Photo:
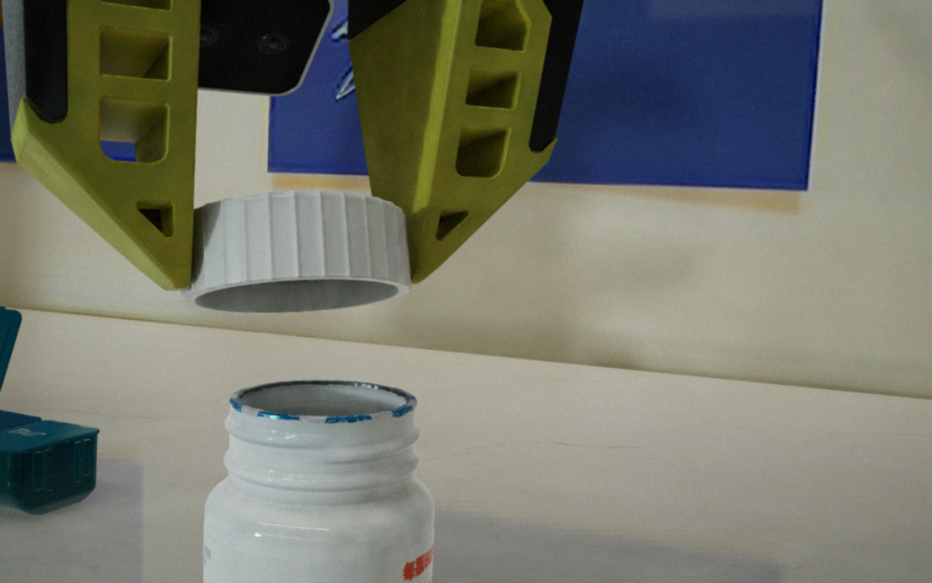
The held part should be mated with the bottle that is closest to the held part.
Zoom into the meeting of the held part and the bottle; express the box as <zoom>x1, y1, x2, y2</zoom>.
<zoom>40, 120, 490, 570</zoom>
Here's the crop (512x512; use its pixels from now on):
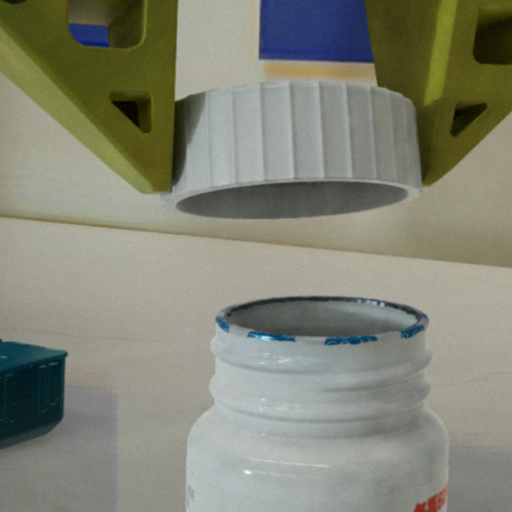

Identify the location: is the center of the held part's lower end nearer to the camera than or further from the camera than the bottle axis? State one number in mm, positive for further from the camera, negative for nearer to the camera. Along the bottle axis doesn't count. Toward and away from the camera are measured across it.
-2.1

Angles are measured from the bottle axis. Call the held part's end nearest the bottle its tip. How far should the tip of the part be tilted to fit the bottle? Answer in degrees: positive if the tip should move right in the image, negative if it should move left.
-5°

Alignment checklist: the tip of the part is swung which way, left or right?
right

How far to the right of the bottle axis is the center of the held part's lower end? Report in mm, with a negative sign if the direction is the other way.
-5.3

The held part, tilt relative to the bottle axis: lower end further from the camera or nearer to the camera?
nearer

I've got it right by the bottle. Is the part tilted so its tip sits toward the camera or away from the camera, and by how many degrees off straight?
Tip toward the camera, 15°
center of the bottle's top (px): (324, 314)
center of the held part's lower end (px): (294, 201)
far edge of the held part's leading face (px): (297, 219)
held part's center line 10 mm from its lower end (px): (291, 142)
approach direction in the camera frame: [-0.04, 0.99, 0.09]
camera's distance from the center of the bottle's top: 19.1 cm
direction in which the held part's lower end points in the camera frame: [0.08, 0.99, -0.15]
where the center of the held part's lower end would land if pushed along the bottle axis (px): (291, 316)
